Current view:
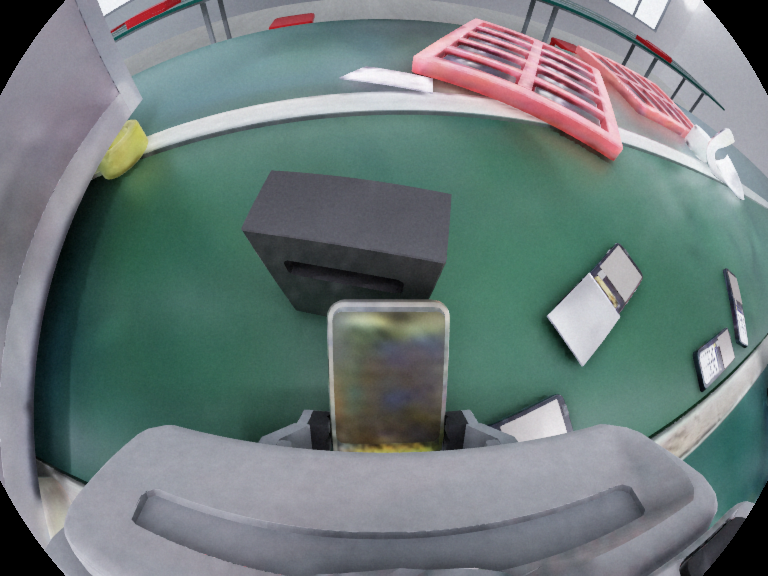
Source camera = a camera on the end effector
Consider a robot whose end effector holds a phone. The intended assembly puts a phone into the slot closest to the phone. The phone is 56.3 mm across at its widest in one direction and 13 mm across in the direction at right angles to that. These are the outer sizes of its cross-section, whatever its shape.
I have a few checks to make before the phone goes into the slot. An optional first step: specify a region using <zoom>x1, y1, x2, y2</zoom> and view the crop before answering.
<zoom>180, 130, 580, 530</zoom>
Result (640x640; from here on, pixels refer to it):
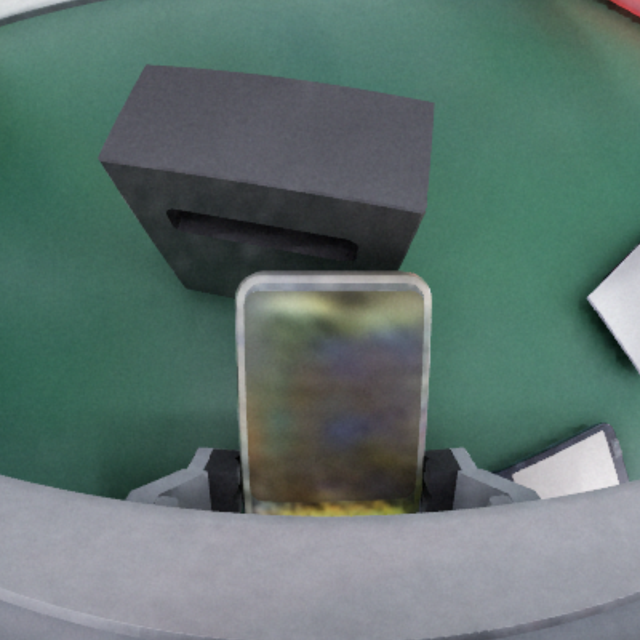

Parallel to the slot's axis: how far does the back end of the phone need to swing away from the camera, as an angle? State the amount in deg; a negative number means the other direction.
-23

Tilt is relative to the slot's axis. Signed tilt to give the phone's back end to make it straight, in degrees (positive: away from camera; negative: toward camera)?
-23°

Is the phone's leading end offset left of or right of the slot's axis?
right

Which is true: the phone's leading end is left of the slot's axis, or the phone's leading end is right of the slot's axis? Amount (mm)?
right, 23.5 mm

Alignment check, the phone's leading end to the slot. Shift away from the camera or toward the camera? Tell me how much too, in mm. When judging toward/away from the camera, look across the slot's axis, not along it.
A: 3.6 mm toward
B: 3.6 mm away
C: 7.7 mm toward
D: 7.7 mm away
B

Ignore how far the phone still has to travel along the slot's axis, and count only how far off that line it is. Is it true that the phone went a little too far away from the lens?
No
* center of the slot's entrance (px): (259, 235)
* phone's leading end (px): (333, 271)
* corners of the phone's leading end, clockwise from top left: (245, 272), (250, 270), (413, 270), (422, 272)
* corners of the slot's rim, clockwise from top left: (162, 207), (360, 241), (355, 263), (175, 230)
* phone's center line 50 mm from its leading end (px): (332, 435)
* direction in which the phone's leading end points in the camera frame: [0.00, -1.00, -0.01]
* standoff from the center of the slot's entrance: 7.4 mm
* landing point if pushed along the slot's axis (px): (338, 248)
